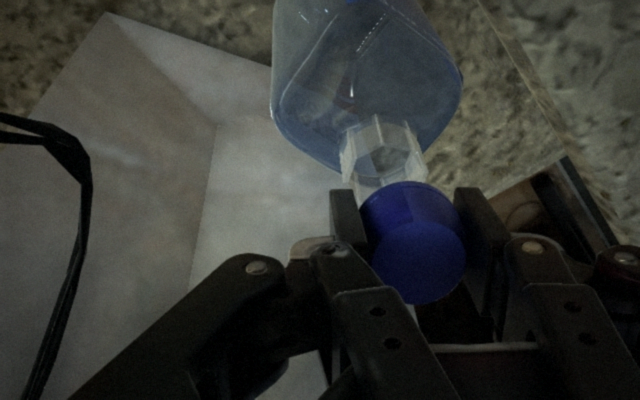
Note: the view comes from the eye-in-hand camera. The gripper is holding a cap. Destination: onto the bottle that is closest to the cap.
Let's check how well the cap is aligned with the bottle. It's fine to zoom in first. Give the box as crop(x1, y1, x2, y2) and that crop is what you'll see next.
crop(270, 110, 520, 360)
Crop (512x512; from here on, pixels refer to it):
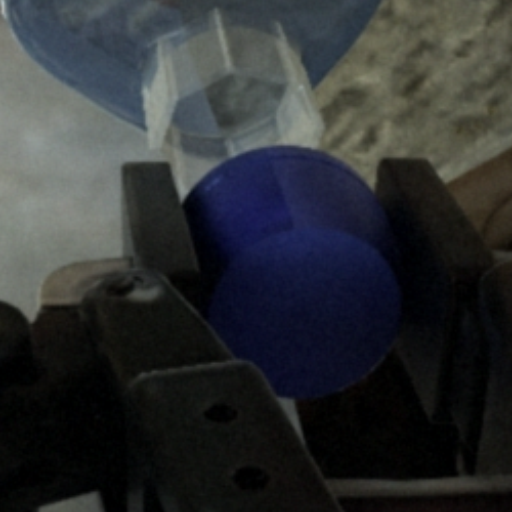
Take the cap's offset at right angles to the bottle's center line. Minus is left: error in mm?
2 mm
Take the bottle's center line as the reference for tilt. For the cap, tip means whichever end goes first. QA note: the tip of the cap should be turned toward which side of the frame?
Right
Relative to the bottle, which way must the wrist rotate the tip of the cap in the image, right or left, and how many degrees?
Right, 3 degrees
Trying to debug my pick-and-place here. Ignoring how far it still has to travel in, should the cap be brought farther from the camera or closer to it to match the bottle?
Closer
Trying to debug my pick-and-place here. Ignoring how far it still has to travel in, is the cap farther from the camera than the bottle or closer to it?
Farther
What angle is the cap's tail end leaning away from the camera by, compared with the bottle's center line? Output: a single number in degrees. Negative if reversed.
-14
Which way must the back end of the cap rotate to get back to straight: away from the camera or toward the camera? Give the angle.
Away from the camera, 14°
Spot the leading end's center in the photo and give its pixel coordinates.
(276, 244)
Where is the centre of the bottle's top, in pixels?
(237, 139)
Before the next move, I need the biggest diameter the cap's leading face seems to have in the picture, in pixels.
218 px
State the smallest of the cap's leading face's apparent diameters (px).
192 px
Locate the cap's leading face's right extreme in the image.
(382, 216)
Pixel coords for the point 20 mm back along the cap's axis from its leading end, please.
(302, 310)
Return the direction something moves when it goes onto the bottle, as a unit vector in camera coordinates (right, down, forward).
[-0.04, -0.60, 0.80]
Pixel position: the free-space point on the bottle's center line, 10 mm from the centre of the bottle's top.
(247, 179)
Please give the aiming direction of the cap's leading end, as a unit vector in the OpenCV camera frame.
[-0.03, -0.38, 0.92]
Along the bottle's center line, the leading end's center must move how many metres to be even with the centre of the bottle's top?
0.013 m
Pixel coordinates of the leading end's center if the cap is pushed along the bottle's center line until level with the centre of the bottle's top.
(262, 191)
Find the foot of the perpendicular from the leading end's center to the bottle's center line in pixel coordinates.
(250, 191)
